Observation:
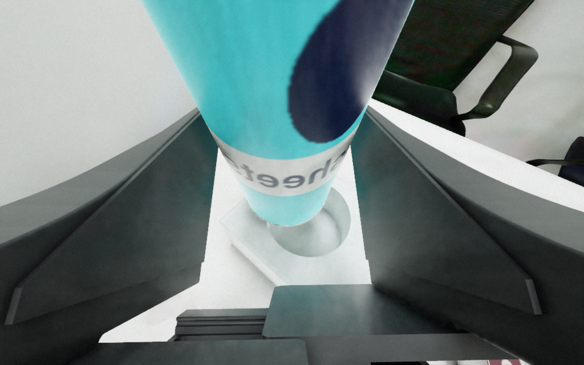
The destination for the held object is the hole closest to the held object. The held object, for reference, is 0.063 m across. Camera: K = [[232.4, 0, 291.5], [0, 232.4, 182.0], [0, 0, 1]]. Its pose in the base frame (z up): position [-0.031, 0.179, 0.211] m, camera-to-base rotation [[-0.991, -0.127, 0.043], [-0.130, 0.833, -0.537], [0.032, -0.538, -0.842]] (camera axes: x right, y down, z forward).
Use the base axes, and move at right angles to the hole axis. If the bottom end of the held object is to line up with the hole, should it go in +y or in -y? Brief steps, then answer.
Move right ≈ 18.9 mm, along [-1.00, -0.02, 0.00]
Move away from the camera ≈ -16.8 mm, along [0.02, -1.00, 0.00]
y: 18.9 × -0.02 + -16.8 × -1.0 = 16.4 mm
=> +y
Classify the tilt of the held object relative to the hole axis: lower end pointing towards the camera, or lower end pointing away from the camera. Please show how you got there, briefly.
Lower end at [286, 185]
50 mm back along its center line: [285, 152]
If it were straight, that would be at [287, 140]
The difference has a component of 11.4 px towards the camera
At about 1.33 px/mm, that's 11.4 / 1.33 = 8.6 mm
Its top leans asin(8.6 / 50) = 10° that way, so its lower end points away from the camera
=> away
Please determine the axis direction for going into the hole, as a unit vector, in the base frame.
[0.00, 0.00, -1.00]
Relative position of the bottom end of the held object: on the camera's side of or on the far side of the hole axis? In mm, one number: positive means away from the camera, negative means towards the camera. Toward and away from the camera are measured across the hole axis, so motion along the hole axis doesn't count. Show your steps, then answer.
Lower end at [286, 185], hole at [308, 214]
Gap along the axis ≈ 10.1 mm
Pushed straight in, it lands at [286, 192]
Its miss has a component of 19.3 px away from the camera
Scale that way ≈ 1.14 px/mm
Offset = 19.3 / 1.14 = 16.9 mm
=> +16.9
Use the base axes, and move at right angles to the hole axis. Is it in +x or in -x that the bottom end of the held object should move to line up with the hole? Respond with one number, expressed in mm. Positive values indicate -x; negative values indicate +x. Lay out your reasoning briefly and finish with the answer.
Move right ≈ 18.9 mm, along [-1.00, -0.02, 0.00]
Move away from the camera ≈ -16.8 mm, along [0.02, -1.00, 0.00]
x: 18.9 × -1.0 + -16.8 × 0.02 = -19.2 mm
=> +19.2
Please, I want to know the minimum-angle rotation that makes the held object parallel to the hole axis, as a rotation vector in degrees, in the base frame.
[10, 0, 0]
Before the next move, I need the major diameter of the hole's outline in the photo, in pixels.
85
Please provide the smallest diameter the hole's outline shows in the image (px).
77
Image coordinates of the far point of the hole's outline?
[311, 179]
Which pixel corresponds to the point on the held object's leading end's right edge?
[328, 190]
